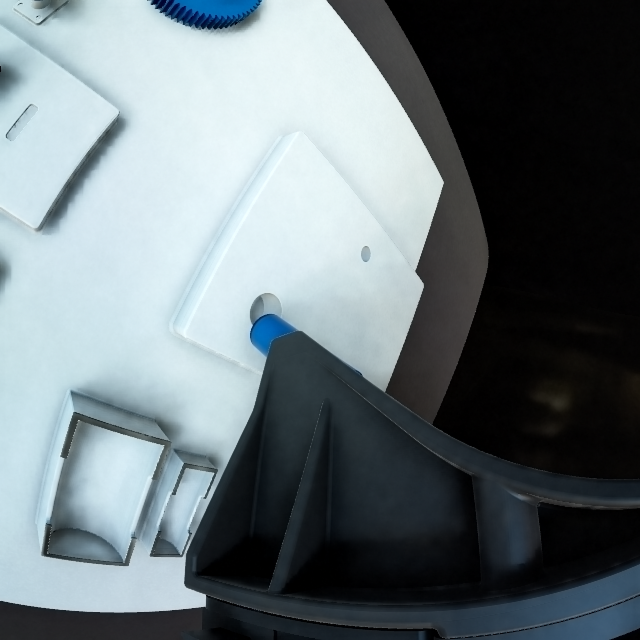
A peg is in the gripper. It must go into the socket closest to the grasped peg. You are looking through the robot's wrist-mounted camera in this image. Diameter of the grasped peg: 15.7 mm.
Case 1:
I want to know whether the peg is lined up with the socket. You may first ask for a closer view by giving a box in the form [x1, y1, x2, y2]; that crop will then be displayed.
[190, 270, 320, 400]
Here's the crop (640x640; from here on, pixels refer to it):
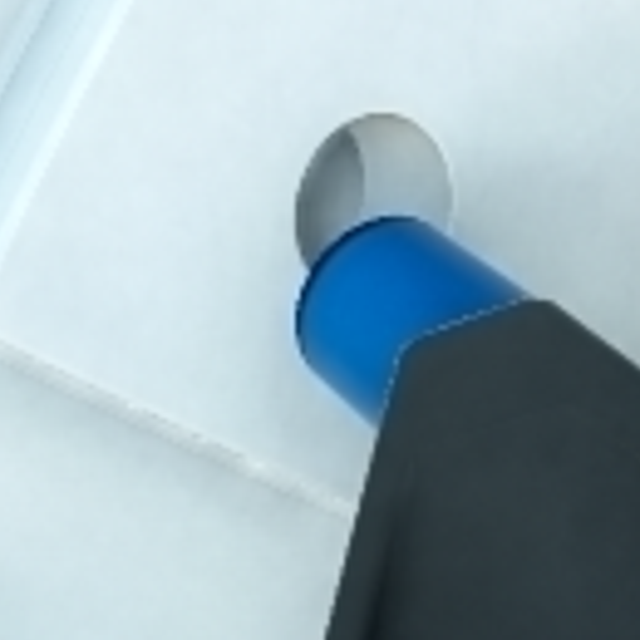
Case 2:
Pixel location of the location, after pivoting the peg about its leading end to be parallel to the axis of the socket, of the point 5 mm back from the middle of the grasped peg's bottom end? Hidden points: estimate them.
(415, 315)
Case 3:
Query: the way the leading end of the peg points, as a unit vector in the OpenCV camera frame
[-0.59, -0.35, 0.72]
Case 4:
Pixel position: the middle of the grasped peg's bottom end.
(378, 303)
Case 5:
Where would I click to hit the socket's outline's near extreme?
(300, 187)
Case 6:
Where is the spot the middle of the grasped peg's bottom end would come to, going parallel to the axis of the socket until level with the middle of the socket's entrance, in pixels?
(327, 287)
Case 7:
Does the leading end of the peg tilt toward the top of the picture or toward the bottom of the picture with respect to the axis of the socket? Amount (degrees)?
Up, 13 degrees
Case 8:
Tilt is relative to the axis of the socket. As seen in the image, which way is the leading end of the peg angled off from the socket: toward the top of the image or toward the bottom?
top
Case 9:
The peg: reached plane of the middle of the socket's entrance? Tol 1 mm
No
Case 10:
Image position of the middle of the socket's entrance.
(377, 210)
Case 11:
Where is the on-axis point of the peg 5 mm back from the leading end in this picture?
(407, 327)
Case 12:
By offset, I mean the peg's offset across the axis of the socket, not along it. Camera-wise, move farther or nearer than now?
Farther
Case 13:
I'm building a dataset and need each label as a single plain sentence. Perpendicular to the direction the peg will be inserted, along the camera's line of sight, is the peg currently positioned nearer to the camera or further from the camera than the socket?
It is positioned nearer to the camera.
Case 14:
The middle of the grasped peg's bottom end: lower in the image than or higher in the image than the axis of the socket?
Lower
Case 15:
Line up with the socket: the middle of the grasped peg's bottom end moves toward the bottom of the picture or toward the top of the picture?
Up
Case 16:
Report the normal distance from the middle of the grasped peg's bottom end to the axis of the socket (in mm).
8.2 mm
